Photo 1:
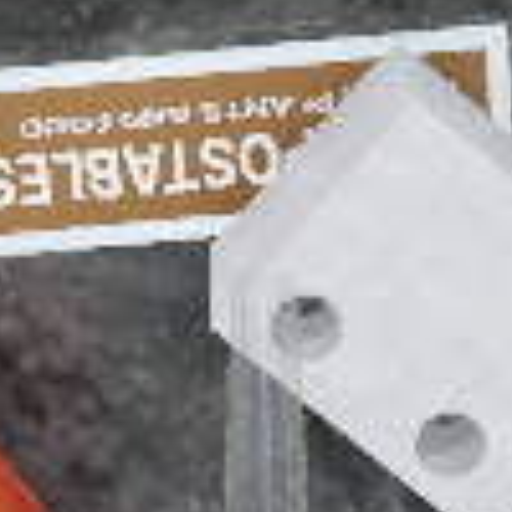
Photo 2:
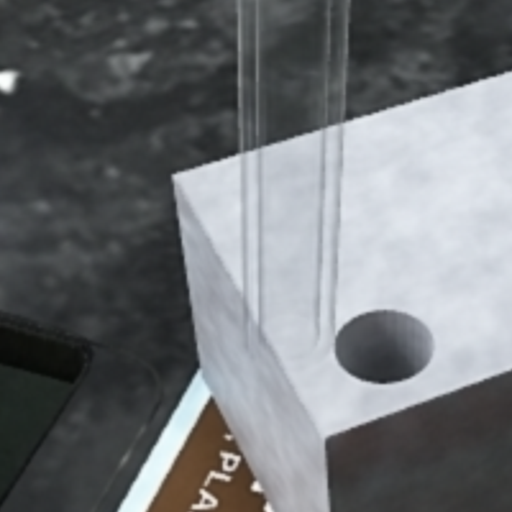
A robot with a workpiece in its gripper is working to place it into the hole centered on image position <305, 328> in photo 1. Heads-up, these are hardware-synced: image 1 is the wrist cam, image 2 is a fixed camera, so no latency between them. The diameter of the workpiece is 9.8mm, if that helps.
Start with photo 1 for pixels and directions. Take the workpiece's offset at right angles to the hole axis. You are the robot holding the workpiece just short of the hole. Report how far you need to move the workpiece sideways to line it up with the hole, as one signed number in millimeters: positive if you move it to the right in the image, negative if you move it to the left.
+6 mm
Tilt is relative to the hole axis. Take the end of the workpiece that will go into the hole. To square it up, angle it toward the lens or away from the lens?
Away from the lens
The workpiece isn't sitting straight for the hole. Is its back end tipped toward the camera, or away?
Away
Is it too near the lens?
Yes
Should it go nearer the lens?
No
